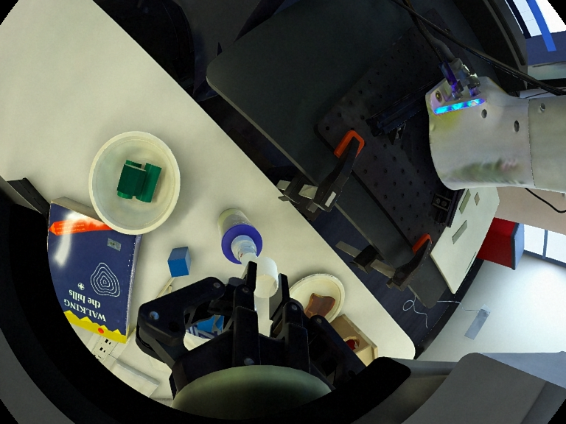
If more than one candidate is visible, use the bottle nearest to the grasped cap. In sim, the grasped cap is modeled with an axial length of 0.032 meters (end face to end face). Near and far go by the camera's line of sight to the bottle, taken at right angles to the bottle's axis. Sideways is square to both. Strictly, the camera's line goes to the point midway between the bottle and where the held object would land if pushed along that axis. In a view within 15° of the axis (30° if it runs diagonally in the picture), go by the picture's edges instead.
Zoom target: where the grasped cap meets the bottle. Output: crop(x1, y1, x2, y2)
crop(220, 210, 320, 310)
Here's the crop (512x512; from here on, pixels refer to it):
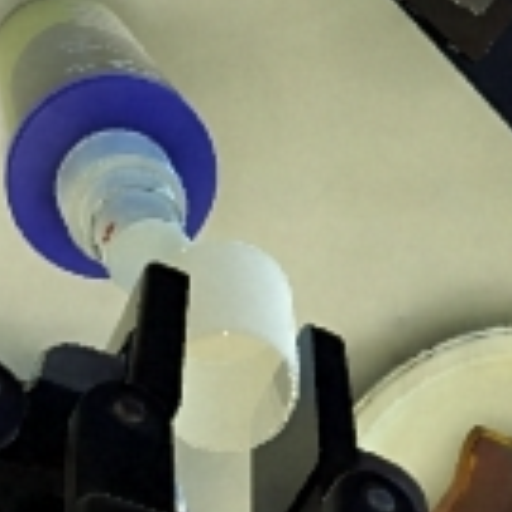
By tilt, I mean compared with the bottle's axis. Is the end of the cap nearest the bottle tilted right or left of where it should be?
right
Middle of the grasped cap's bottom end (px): (220, 304)
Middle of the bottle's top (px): (150, 259)
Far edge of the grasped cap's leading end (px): (248, 361)
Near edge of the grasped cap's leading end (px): (190, 244)
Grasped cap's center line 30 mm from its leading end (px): (227, 389)
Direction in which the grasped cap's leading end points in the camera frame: [-0.11, -0.19, 0.97]
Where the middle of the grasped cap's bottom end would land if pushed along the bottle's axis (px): (183, 239)
